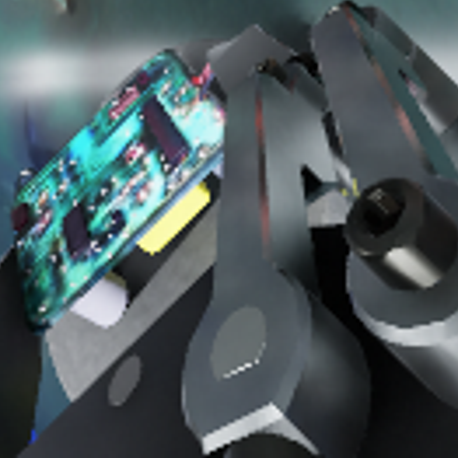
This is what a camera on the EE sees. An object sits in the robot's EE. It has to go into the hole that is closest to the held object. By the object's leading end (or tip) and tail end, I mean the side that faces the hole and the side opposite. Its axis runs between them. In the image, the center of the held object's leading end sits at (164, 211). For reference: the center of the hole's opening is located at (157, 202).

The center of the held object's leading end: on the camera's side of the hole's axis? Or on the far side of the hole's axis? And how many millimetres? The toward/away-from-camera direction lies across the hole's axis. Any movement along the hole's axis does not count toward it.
Camera's side, 11 mm
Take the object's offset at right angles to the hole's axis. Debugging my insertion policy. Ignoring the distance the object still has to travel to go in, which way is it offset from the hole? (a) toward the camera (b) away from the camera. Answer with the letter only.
a
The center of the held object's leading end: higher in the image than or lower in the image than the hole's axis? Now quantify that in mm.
Lower, 1 mm
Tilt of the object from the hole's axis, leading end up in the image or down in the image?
Down
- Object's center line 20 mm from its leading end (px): (113, 174)
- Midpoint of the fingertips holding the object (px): (120, 149)
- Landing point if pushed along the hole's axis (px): (182, 220)
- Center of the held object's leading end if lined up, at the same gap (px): (139, 194)
